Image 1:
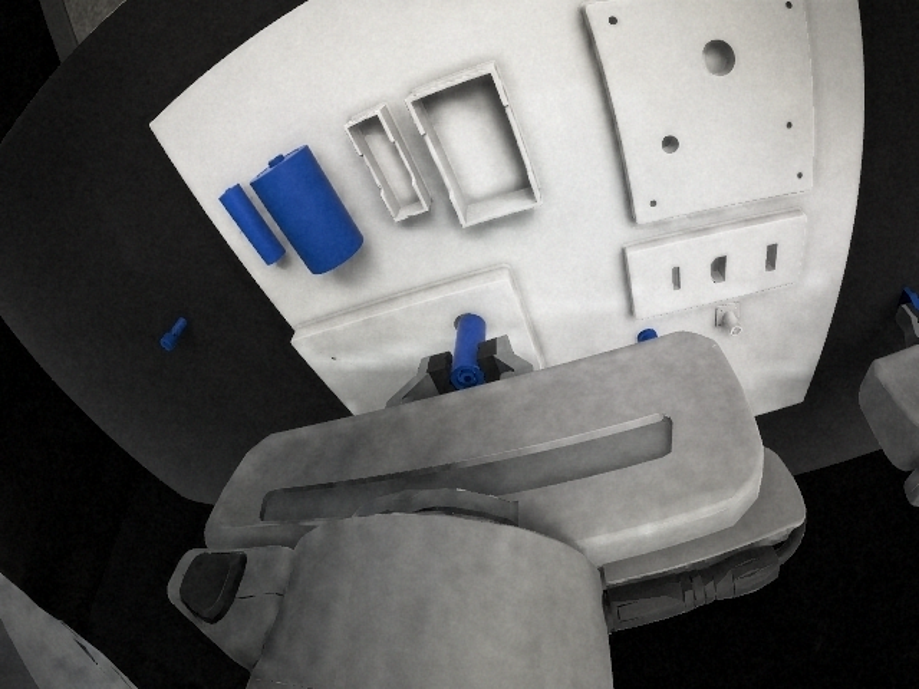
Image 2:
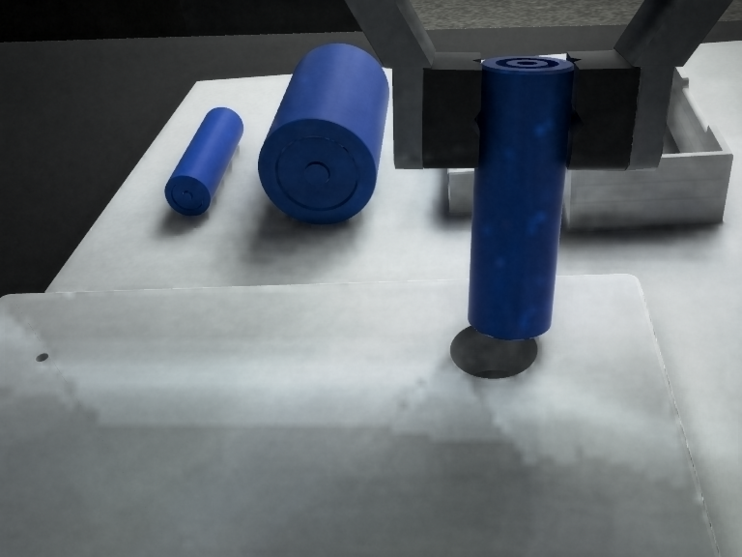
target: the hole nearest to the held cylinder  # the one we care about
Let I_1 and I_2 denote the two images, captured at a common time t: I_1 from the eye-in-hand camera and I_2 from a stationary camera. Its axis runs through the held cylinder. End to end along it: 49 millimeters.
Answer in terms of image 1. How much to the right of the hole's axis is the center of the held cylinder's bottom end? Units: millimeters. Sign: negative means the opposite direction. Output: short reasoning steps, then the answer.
Leading end at (471, 326), hole at (468, 324)
Gap along the axis ≈ 4.9 mm
Pushed straight in, it lands at (472, 320)
Its miss has a component of 3.5 px right
Scale that way ≈ 1.74 px/mm
Offset = 3.5 / 1.74 = 2.0 mm
So: +2.0
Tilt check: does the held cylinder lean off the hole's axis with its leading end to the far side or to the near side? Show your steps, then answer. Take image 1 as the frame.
Leading end at (471, 326)
30 mm back along its center line: (469, 355)
If it were straight, that would be at (469, 365)
The difference has a component of 8.8 px to the near side
At about 1.35 px/mm, that's 8.8 / 1.35 = 6.5 mm
Its rear end leans asin(6.5 / 30) = 13° that way, so its leading end points to the far side
So: far side
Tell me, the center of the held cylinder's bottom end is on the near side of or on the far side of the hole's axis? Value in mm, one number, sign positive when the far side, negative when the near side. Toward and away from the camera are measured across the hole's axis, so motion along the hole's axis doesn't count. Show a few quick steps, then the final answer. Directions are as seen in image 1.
Image 1: leading end at (471, 326), hole at (468, 324)
Image 2: leading end at (508, 321), hole at (493, 348)
Let g be the gap along the axis, d the offset away from image 1's camera, and s the offset to the right in image 1
s ≈ 2.0 mm
In image 1 it looks 0.7 mm out along the axis: 0.67 g + 0.75 d = 0.7
In image 2 it looks 5.2 mm out along the axis: 0.75 g - 0.61 d - 0.27 s = 5.2
Solving: g = 4.9 mm, d = -3.4 mm
So: -3.4
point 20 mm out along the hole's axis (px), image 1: (466, 349)
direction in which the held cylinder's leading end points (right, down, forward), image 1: [0.07, -0.53, 0.85]
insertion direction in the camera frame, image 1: [0.07, -0.70, 0.71]
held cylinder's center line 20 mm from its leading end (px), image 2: (515, 225)
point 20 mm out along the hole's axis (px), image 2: (490, 265)
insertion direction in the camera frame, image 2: [0.12, 0.81, 0.58]
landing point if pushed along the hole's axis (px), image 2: (509, 340)
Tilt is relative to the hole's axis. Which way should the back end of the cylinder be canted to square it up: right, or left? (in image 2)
It should be canted left.
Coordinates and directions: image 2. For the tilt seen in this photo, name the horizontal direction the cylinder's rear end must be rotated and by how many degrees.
Left, 4°
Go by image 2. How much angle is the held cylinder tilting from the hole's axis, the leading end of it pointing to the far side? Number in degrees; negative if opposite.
-12
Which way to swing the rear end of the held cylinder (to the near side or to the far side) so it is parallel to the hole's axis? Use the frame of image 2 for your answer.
near side
